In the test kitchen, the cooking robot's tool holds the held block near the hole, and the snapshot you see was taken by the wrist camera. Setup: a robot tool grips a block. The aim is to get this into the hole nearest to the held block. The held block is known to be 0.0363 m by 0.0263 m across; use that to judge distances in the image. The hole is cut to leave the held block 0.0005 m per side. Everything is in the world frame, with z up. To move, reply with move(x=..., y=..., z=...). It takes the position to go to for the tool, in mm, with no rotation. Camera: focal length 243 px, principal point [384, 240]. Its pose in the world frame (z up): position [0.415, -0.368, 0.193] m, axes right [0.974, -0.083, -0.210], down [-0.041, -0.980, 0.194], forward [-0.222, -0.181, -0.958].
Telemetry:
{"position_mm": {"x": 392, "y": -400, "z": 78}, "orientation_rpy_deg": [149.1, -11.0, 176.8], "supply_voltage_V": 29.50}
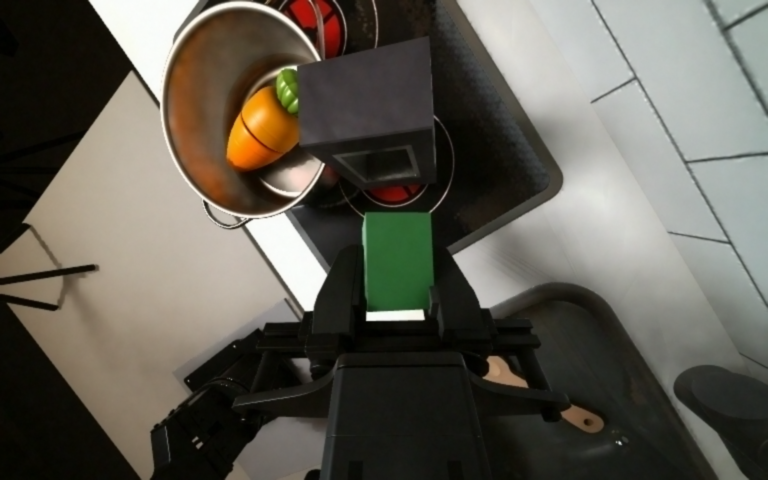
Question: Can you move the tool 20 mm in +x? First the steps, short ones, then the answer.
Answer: Now at {"x": 392, "y": -400, "z": 78}
Move by {"x": 20, "y": 0, "z": 0}
x: 392 + 20 = 412
y: -400 + 0 = -400
z: 78 + 0 = 78
=> move(x=412, y=-400, z=78)
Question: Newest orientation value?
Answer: [149.1, -11.0, 176.8]
